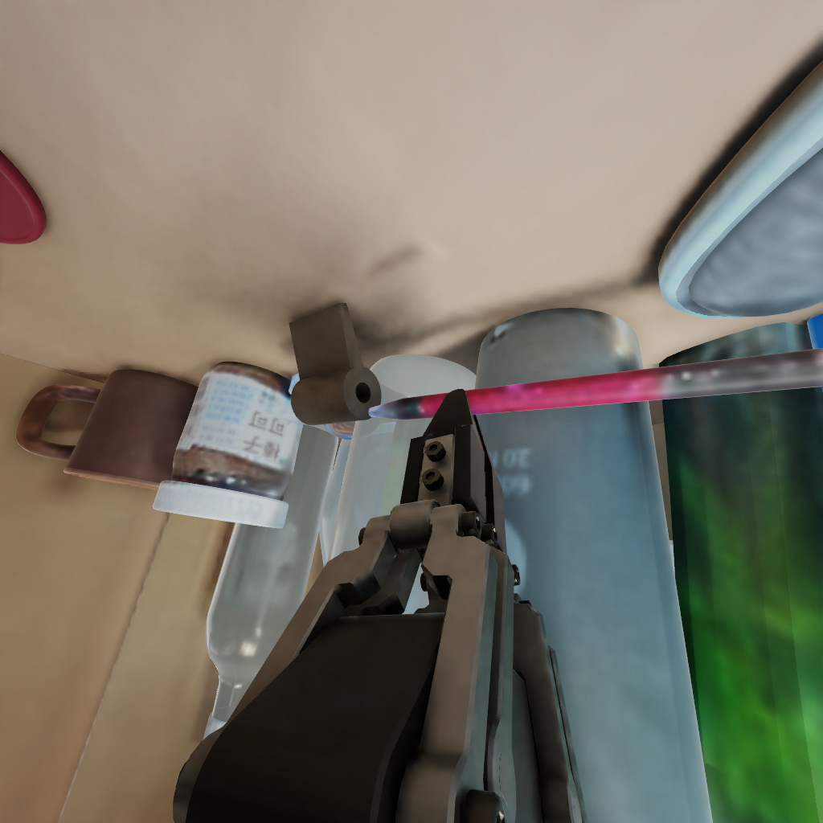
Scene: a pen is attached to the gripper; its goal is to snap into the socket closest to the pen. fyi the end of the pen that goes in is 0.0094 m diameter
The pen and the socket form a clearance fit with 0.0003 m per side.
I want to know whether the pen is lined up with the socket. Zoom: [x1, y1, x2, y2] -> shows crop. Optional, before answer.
[340, 350, 450, 460]
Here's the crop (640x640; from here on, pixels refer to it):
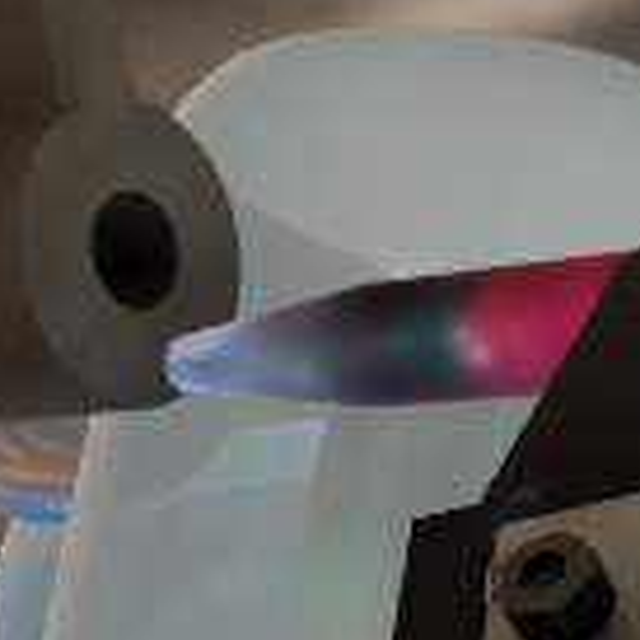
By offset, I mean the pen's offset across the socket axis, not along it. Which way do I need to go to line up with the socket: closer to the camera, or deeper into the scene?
Deeper into the scene.
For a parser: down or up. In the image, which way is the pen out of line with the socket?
down
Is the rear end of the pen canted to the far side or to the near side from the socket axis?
far side
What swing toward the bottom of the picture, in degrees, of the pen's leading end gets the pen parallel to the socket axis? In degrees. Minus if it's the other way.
1
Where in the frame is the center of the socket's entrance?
[135, 250]
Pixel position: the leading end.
[182, 364]
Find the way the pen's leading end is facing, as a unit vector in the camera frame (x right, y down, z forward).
[-0.85, 0.08, 0.53]
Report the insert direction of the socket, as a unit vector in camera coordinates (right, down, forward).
[-0.79, 0.09, 0.60]
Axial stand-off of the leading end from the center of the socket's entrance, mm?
6.3 mm
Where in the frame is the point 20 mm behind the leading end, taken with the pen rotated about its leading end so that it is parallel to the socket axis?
[377, 340]
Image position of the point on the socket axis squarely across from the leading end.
[190, 241]
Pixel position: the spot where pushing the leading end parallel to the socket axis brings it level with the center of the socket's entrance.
[127, 371]
